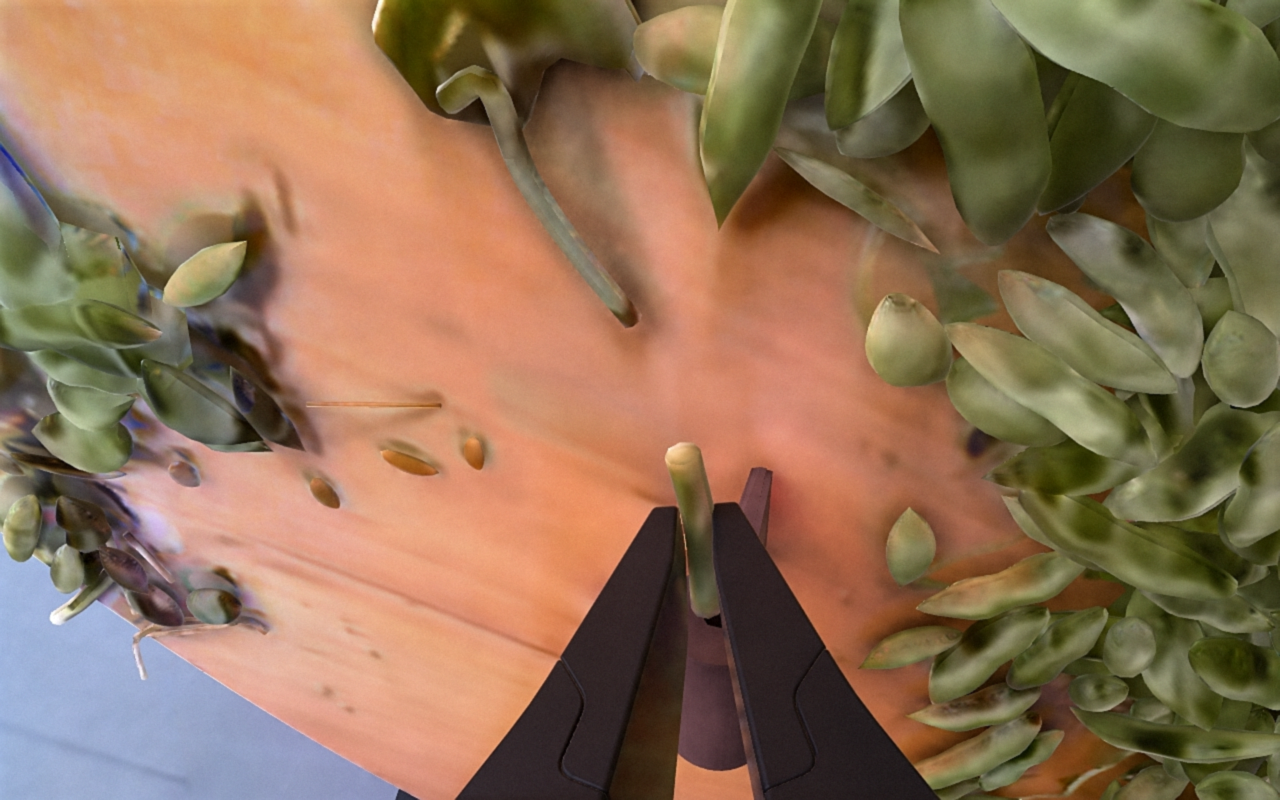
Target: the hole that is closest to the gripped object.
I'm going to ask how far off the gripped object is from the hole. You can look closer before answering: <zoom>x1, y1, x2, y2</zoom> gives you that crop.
<zoom>560, 480, 810, 730</zoom>
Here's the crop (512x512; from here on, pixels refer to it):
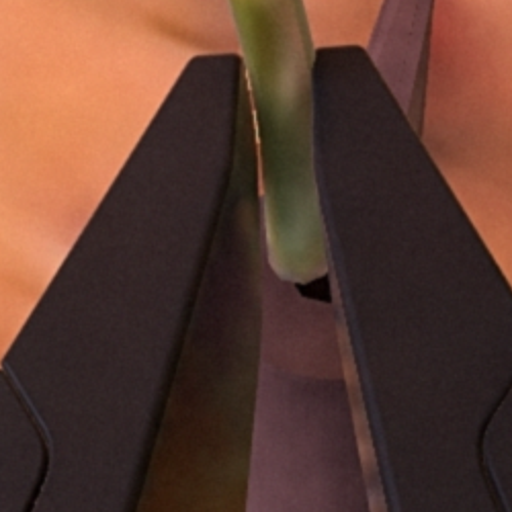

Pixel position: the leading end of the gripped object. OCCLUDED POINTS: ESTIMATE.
[300, 260]

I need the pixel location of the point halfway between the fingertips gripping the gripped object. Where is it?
[279, 95]

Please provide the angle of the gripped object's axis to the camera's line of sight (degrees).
40 degrees

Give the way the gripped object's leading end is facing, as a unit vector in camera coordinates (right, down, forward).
[0.15, 0.82, 0.55]

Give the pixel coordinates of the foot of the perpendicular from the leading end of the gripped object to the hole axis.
[329, 224]

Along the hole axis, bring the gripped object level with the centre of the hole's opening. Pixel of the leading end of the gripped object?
[299, 310]

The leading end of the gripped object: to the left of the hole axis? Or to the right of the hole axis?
left

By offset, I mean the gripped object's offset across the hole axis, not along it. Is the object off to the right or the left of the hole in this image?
The left

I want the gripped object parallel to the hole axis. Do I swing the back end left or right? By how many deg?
right, 7 degrees

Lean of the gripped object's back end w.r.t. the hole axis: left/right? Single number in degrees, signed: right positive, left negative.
-7

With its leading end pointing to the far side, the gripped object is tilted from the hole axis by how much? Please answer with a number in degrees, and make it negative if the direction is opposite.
1

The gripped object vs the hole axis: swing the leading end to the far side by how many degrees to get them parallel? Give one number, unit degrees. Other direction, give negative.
-1

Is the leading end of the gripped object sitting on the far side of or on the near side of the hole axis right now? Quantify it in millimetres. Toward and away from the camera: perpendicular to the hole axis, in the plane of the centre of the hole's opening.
near side, 4 mm

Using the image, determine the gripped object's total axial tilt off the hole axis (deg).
7 degrees
